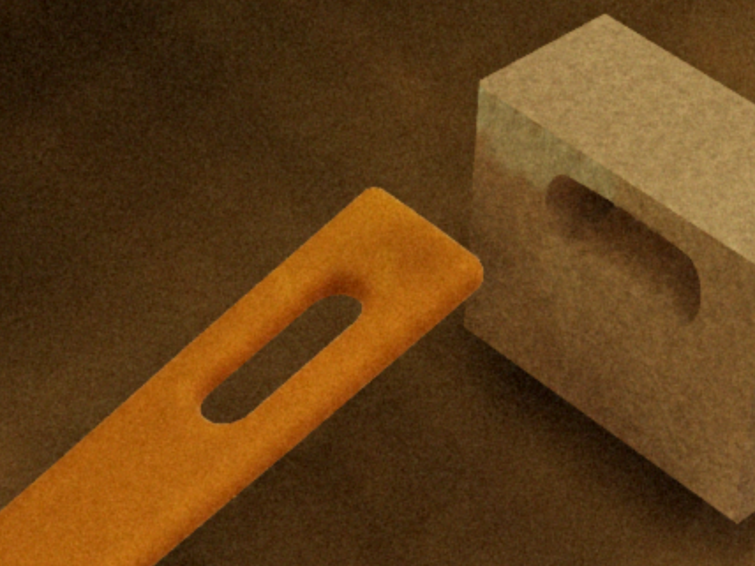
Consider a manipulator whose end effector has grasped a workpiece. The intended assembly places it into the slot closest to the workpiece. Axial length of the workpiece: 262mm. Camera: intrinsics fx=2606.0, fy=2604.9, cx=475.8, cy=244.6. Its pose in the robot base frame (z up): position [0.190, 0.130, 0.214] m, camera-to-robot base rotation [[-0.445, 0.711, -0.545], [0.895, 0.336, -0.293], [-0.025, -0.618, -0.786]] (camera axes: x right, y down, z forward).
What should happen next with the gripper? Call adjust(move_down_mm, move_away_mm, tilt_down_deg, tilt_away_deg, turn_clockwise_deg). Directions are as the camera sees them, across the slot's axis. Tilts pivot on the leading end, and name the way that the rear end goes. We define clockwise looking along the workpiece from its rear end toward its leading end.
adjust(15.2, -11.6, -10, -13, 0)

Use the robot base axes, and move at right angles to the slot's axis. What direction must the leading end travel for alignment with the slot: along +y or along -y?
+y

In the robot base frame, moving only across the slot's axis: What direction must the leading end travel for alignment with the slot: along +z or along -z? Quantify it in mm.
+z, 1.3 mm

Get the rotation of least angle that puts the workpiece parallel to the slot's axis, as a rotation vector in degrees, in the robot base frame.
[-6, -16, -1]

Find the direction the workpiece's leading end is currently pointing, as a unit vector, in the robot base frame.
[-0.94, 0.33, 0.09]

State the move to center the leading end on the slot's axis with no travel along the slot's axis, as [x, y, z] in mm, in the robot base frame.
[6.3, 18.0, 1.3]
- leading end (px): (432, 227)
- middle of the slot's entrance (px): (621, 247)
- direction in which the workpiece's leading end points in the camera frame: [0.71, -0.61, 0.35]
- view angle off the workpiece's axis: 70°
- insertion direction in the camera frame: [0.72, -0.42, 0.56]
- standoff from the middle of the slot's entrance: 16.8 mm
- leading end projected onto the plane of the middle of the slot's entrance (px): (521, 176)
